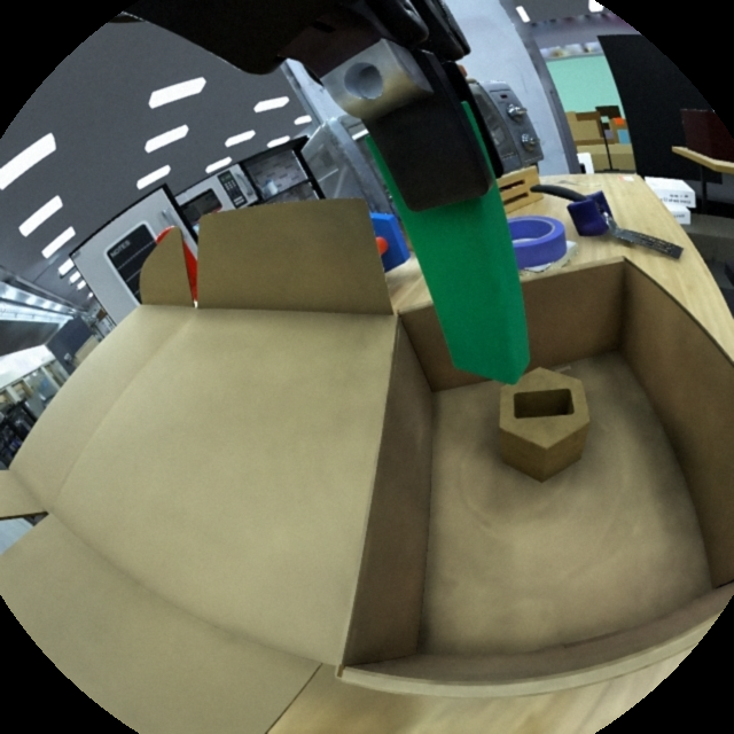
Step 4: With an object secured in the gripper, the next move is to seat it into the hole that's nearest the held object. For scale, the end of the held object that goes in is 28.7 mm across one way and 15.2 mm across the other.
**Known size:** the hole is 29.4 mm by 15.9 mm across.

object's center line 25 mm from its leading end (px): [479, 310]
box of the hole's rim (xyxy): [513, 388, 574, 418]
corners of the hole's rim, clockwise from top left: [513, 393], [570, 388], [574, 414], [513, 418]
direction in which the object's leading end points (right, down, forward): [0.40, 0.73, 0.56]
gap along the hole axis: 33.5 mm
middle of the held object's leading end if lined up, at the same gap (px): [542, 348]
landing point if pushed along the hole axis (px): [499, 415]
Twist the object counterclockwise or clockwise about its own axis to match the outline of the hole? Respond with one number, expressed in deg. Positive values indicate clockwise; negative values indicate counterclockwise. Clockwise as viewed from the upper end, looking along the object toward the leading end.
-28
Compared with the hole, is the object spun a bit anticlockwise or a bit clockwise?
clockwise
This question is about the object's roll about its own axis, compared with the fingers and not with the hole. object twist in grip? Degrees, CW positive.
+15°
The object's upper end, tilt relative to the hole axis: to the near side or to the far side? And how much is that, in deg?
0°
